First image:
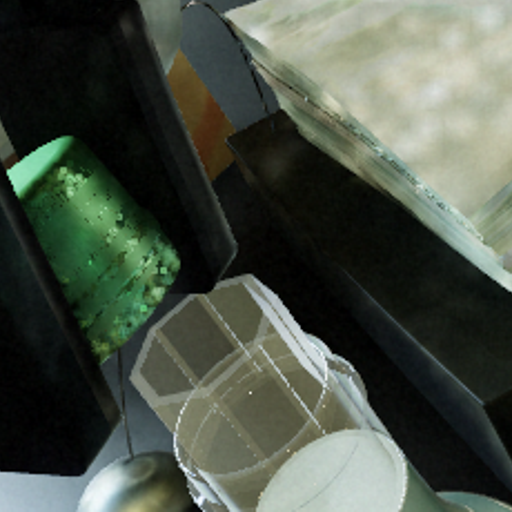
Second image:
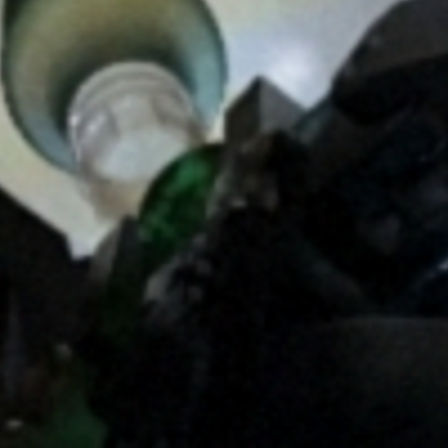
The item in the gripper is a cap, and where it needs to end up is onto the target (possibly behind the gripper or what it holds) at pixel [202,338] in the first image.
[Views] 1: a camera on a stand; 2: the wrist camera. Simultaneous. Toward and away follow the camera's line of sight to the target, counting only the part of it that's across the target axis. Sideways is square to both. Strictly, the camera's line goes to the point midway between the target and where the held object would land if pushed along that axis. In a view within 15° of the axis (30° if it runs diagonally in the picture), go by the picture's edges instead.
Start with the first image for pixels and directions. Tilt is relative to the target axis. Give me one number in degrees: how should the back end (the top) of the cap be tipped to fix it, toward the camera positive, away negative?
+13°
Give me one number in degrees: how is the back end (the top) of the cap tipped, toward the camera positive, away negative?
-13°
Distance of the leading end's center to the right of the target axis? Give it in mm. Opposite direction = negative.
-8
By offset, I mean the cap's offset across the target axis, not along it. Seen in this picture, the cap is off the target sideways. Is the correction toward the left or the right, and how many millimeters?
Toward the right, 8 mm
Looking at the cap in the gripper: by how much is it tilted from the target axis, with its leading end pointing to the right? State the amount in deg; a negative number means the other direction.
3
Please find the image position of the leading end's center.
[99, 325]
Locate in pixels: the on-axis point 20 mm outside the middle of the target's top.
[111, 218]
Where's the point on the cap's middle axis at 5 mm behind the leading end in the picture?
[72, 294]
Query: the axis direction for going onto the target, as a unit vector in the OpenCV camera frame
[0.51, 0.78, 0.37]
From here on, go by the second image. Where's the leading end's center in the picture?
[220, 211]
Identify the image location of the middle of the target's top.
[154, 186]
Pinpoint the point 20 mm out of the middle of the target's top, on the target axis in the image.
[171, 239]
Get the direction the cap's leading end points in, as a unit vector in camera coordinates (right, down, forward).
[-0.23, -0.47, 0.85]
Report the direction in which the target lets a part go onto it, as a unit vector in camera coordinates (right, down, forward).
[-0.14, -0.28, 0.95]
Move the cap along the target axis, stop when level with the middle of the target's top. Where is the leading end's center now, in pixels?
[210, 189]
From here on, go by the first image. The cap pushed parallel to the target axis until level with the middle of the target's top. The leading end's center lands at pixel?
[140, 375]
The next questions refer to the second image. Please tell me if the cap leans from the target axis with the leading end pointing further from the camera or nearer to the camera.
nearer
